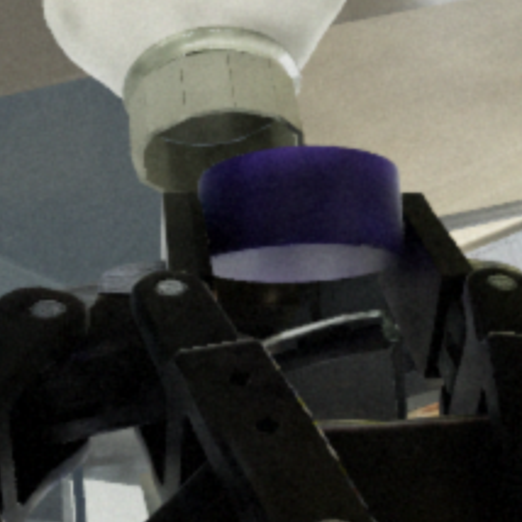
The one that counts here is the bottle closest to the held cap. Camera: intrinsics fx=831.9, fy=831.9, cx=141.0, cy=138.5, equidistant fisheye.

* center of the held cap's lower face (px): [297, 178]
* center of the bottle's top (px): [220, 158]
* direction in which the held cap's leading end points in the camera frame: [0.01, -0.94, 0.33]
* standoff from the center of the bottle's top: 0.9 cm
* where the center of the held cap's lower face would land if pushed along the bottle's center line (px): [290, 141]
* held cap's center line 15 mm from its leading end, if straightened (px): [309, 245]
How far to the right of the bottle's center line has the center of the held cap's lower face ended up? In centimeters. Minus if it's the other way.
+1.5
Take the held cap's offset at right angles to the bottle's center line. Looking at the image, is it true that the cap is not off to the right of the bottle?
No
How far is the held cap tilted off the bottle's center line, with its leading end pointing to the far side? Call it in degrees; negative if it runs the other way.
-13
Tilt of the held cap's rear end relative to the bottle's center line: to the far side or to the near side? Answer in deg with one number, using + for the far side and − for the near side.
+13
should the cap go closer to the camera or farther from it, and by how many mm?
farther from the camera, 2 mm
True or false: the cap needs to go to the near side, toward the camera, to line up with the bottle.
False
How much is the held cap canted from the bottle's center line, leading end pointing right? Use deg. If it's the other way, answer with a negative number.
+6
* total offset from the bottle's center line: 1.5 cm
